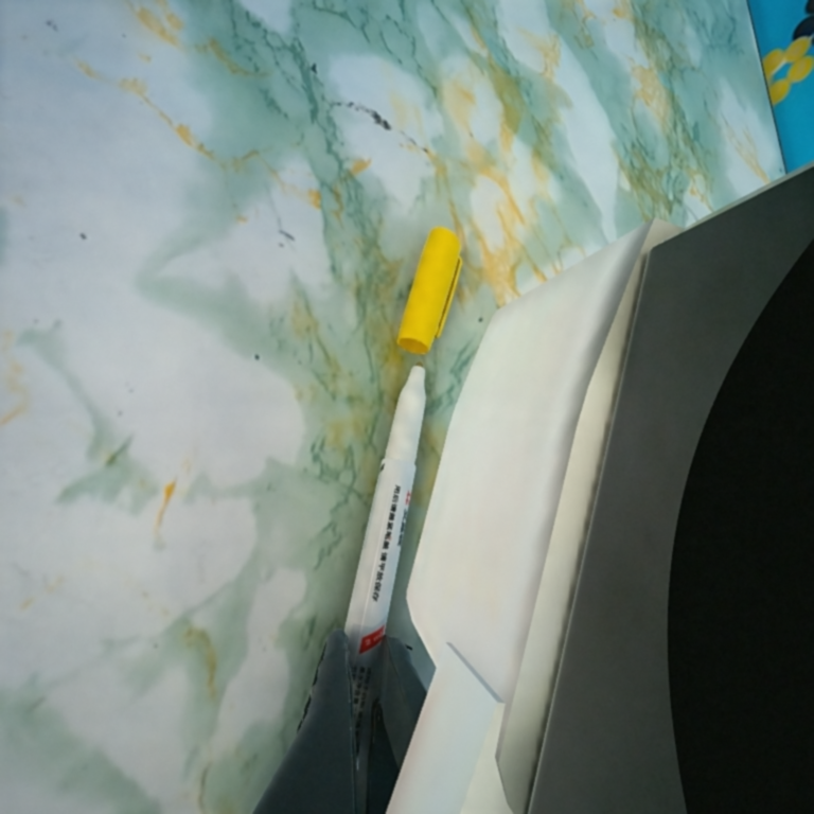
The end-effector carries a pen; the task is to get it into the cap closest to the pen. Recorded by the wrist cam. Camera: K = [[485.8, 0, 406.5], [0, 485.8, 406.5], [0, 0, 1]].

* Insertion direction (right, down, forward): [0.27, -0.91, 0.31]

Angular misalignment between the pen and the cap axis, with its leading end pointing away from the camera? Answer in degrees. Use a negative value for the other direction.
+1
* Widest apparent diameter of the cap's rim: 30 px
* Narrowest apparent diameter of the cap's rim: 13 px
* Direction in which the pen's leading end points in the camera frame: [0.19, -0.93, 0.32]
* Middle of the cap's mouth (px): (413, 346)

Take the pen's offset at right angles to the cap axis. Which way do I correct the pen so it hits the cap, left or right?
left

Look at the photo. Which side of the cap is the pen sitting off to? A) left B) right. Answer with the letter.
B
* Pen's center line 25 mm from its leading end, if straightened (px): (398, 436)

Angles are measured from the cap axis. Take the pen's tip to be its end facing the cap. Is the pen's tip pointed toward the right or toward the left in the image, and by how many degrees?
Toward the left, 4°

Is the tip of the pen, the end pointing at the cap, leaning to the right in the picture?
No
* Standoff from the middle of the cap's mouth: 4.6 mm
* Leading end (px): (420, 361)
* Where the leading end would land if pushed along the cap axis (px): (423, 348)
